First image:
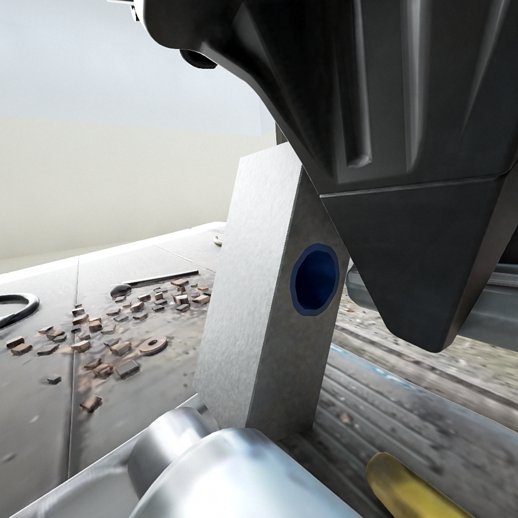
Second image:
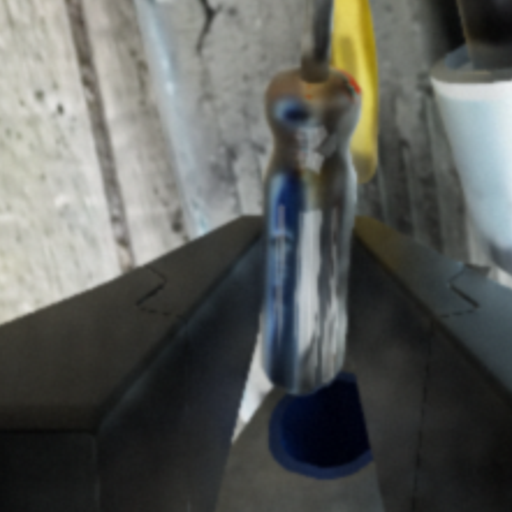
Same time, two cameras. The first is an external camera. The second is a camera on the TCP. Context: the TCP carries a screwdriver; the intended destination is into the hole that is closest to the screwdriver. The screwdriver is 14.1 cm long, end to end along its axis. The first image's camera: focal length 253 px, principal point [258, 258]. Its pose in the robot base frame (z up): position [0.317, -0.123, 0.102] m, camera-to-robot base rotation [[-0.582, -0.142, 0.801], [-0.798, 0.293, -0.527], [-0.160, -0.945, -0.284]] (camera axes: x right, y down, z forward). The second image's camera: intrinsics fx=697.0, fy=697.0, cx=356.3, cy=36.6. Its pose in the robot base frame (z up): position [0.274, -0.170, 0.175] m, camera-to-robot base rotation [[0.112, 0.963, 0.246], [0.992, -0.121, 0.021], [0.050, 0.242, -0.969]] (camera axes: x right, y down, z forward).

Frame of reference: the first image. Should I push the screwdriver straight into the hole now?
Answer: No. Swing the screwdriver's tail end 12° away from the camera, pivoting on its leading end. Shift the screwdriver 3.5 mm down in the image and 3.0 mm towards the camera. Then slide it straight in.
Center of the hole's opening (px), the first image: [316, 280]
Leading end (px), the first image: [358, 279]
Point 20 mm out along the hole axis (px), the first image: [374, 296]
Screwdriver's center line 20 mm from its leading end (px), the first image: [426, 293]
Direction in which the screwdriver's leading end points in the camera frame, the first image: [-0.41, -0.08, 0.91]
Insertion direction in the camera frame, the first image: [-0.58, -0.14, 0.80]
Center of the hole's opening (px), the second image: [332, 420]
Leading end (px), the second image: [300, 372]
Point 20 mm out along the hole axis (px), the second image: [319, 326]
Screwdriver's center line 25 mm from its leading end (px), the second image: [306, 254]
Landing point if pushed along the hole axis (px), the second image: [309, 430]
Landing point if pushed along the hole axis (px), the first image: [324, 271]
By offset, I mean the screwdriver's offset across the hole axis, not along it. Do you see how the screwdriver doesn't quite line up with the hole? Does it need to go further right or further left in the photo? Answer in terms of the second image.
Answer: It needs to go further right.
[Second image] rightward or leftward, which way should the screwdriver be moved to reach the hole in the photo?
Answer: rightward
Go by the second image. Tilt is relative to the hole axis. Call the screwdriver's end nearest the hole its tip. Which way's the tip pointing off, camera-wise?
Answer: Away from the camera.
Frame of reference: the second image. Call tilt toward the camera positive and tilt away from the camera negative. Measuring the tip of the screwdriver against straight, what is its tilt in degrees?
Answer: -8°
